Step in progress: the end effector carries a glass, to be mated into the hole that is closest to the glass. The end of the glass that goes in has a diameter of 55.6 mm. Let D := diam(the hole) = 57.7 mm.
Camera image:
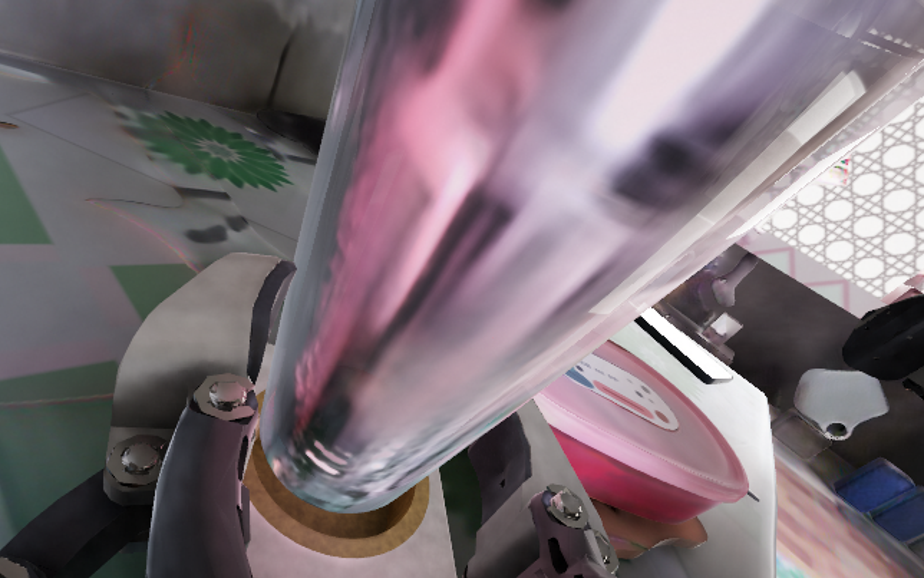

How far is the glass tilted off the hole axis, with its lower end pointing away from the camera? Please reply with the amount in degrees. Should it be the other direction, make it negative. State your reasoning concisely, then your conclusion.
If it were straight, the glass would be seen about 44° from end-on
It's seen about 34° from end-on
Its tail end leans 44 - 34 = 10° nearer to the camera, so its lower end points further from the camera
=> 10
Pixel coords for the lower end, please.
(340, 436)
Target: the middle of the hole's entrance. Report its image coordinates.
(339, 454)
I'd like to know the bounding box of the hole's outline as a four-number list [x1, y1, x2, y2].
[252, 389, 415, 538]
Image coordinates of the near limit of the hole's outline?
(297, 521)
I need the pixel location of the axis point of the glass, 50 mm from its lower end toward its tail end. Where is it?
(402, 339)
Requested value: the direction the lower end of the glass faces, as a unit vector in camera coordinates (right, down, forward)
[-0.39, 0.62, 0.68]
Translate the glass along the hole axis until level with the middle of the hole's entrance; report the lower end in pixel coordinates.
(332, 448)
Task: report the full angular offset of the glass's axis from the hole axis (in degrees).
10 deg
